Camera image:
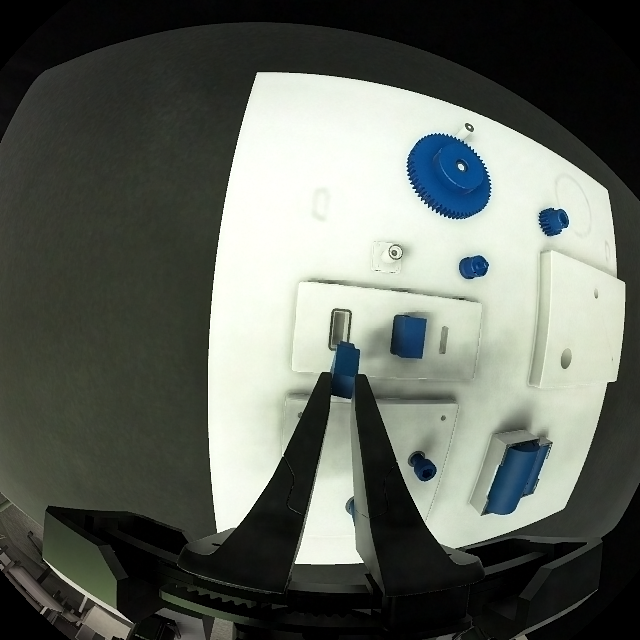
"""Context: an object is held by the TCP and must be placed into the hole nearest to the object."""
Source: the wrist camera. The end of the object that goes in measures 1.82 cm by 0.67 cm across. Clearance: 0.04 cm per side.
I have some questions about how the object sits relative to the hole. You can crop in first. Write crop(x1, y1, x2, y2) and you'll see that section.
crop(280, 280, 400, 400)
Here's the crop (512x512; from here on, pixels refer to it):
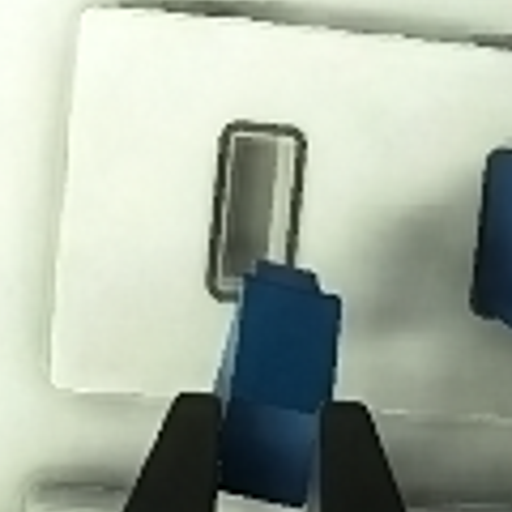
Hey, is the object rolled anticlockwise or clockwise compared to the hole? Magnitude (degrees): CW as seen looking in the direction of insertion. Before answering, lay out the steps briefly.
Across its leading end, its midline runs from (235, 334) to (295, 348)
Matched to the hole, that would run from (234, 338) to (296, 345)
So it's rolled about 8° clockwise
Answer: 8° clockwise
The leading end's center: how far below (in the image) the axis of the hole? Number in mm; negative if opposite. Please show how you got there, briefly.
Leading end at (265, 341), hole at (256, 213)
Gap along the axis ≈ 24.8 mm
Pushed straight in, it lands at (238, 305)
Its miss has a component of 91.2 px toward the bottom of the picture
Scale that way ≈ 7.73 px/mm
Offset = 91.2 / 7.73 = 11.8 mm
Answer: 11.8
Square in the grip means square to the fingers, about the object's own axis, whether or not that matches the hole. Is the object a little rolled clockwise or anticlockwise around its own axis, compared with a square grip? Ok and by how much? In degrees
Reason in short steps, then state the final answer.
Across its leading end, its midline runs from (235, 334) to (295, 348)
Square in the fingers, that would run from (234, 339) to (296, 343)
So it's rolled about 10° clockwise
Answer: 10° clockwise
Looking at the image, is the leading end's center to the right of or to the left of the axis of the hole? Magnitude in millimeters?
2.3 mm left
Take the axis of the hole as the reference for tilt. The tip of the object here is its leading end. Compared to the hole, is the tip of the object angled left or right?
Right.
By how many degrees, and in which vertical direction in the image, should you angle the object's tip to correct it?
12° down
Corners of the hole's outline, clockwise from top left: (234, 134), (293, 140), (278, 291), (219, 286)
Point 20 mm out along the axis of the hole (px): (280, 229)
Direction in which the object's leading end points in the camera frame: [0.07, -0.25, 0.96]
